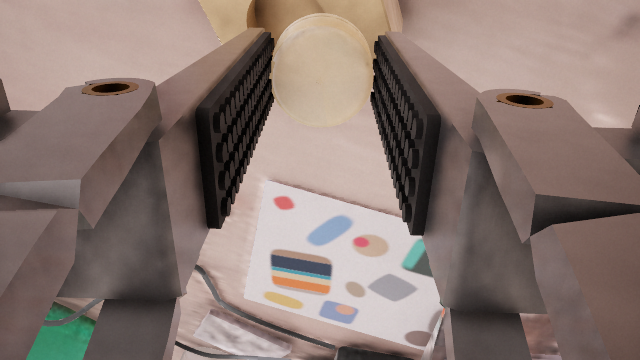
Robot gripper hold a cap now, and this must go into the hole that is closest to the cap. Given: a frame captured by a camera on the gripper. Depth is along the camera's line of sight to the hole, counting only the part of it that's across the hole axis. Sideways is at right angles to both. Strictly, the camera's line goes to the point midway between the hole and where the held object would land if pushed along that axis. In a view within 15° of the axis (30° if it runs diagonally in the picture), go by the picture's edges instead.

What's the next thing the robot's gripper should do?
Tilt the cap's back end 3° left and 17° away from the camera, pivoting on its leading end. Shift the cap 15.3 mm left and 10.6 mm away from the camera. Then guide it straight in.
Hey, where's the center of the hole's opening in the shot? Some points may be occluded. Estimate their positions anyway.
(287, 28)
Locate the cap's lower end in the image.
(322, 64)
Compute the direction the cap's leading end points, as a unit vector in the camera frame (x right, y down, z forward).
[0.02, -0.50, 0.87]
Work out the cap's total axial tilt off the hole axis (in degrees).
17
